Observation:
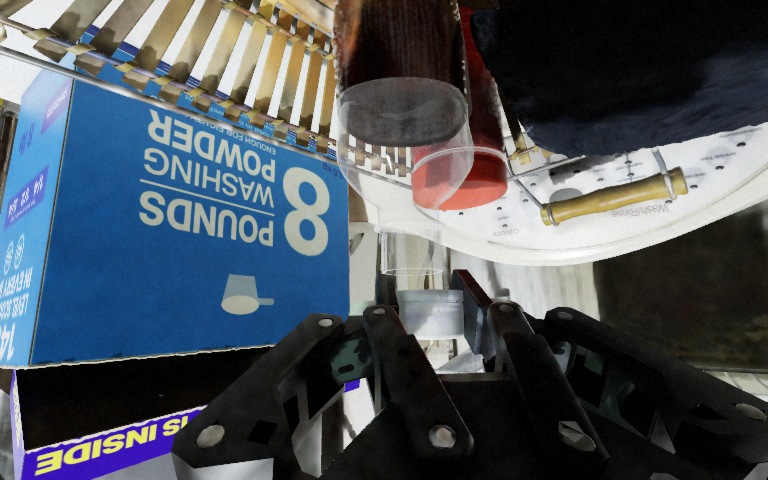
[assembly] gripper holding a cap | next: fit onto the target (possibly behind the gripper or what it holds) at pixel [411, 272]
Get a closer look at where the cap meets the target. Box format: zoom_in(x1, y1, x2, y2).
zoom_in(360, 220, 500, 360)
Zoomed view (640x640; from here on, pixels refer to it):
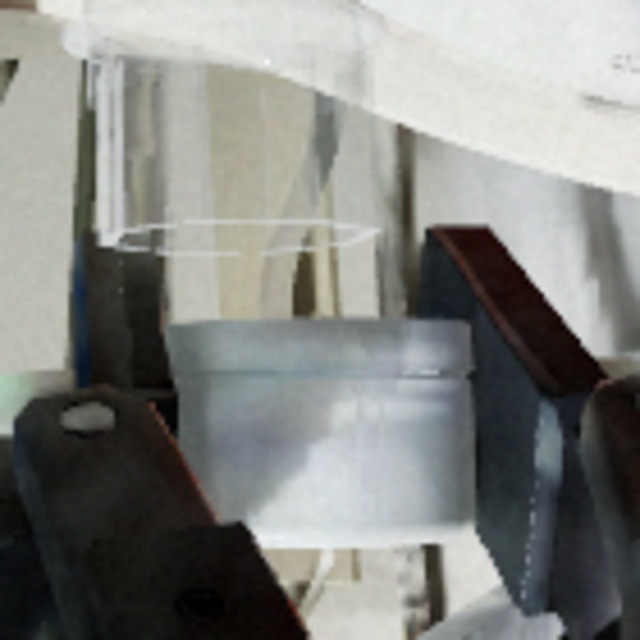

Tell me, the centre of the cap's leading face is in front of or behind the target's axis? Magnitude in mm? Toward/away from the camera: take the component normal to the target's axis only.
Hard to tell from this view: probably between 2.0 mm behind and 16.0 mm behind. I'd look again from closer, or from another side.

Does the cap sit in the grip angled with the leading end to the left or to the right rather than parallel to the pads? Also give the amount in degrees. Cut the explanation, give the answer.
Right, 1°
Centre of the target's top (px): (236, 238)
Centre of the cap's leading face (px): (305, 326)
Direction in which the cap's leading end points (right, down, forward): [-0.01, -0.98, 0.20]

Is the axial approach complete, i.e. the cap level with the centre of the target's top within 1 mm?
No
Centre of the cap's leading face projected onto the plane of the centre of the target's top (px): (301, 246)
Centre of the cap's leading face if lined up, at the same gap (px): (238, 322)
